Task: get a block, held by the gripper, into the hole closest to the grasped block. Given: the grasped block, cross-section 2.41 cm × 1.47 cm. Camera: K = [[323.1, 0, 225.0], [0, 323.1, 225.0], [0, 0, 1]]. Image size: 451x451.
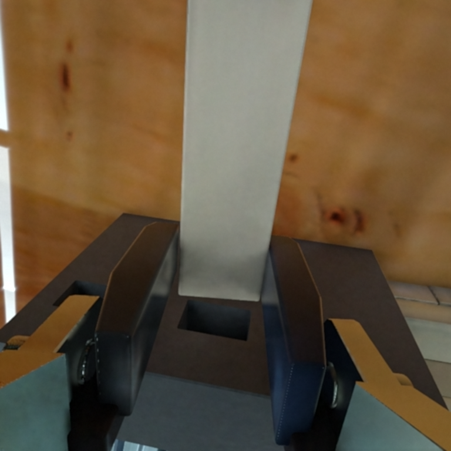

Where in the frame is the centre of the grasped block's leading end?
(219, 283)
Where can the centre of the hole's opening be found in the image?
(215, 319)
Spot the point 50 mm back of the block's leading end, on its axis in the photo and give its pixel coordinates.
(236, 119)
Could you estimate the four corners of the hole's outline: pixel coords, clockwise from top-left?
(188, 299), (251, 310), (247, 341), (176, 328)
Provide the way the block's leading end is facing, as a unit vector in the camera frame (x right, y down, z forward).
[-0.09, 0.88, 0.46]
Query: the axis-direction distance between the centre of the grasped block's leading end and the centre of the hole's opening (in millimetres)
21.4 mm
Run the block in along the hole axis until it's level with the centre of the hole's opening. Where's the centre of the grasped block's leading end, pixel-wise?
(214, 333)
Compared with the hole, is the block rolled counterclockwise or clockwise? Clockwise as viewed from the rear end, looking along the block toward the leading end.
counterclockwise
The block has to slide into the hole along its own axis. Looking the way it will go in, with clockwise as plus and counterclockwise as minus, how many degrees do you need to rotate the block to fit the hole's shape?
+8.4°
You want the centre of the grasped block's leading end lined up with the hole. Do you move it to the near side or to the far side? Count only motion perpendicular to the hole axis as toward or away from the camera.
far side
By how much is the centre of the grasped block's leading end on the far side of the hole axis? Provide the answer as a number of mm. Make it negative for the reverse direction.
-6.9
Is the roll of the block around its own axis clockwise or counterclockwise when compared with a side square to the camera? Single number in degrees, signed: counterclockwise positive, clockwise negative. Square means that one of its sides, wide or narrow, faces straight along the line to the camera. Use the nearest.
2.1
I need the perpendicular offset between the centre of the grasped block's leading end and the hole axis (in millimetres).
6.9 mm
